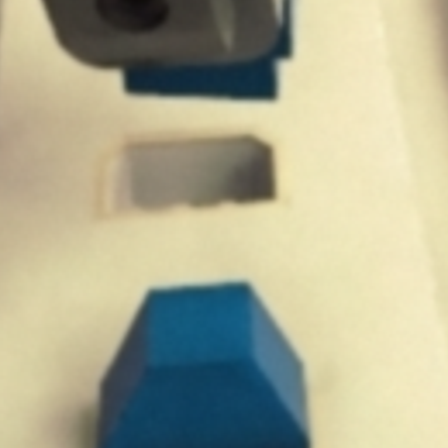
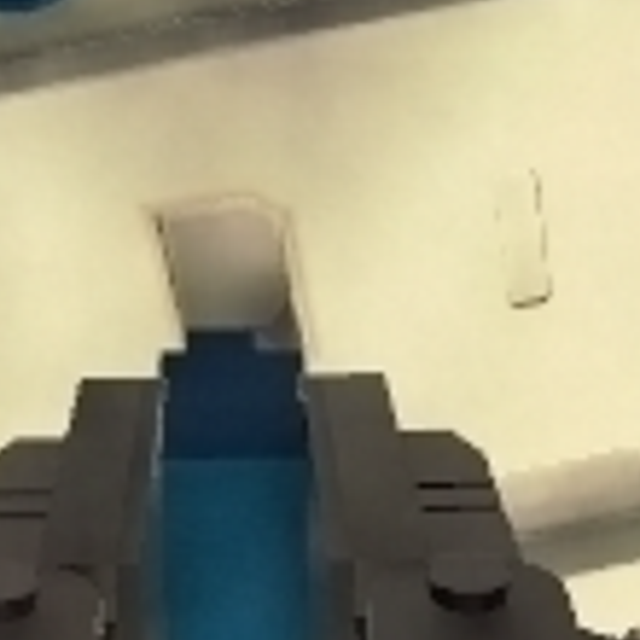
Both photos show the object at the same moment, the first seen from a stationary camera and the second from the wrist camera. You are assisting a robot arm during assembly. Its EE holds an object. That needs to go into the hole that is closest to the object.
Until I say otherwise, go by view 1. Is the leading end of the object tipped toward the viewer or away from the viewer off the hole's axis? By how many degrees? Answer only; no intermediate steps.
away, 4°
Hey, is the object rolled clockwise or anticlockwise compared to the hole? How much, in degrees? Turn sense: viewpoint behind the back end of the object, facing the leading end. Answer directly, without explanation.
clockwise, 10°
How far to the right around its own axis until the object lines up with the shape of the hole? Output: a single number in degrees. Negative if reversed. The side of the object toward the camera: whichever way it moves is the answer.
10
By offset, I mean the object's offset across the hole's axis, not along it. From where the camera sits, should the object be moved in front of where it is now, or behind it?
behind
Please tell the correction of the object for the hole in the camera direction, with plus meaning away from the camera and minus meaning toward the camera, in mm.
+2 mm
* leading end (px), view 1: [205, 72]
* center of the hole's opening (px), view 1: [189, 171]
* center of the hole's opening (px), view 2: [233, 295]
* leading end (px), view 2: [233, 411]
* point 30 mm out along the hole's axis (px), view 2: [264, 461]
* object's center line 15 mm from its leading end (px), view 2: [235, 501]
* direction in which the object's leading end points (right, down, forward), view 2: [0.03, -0.42, 0.91]
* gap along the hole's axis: 17 mm
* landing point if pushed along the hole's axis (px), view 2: [218, 320]
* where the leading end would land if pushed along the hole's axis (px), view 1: [209, 181]
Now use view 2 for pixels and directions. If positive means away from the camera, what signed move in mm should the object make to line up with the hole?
-2 mm
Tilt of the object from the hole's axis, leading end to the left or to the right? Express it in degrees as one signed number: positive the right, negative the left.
4
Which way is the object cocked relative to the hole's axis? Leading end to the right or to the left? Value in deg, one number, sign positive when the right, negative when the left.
4
